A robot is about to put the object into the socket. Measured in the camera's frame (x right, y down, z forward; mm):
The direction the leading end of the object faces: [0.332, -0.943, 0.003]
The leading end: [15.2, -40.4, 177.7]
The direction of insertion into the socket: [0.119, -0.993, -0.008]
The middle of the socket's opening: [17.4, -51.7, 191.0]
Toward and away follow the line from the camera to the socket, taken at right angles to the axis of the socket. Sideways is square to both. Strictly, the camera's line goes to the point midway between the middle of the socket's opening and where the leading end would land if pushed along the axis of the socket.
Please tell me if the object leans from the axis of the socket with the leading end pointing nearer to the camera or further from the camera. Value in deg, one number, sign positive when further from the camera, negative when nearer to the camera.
+1
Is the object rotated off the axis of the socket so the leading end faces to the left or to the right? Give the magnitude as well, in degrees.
right, 13°
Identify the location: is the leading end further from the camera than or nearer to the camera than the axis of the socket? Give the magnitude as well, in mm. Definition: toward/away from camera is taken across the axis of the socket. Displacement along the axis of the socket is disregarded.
nearer, 13.5 mm
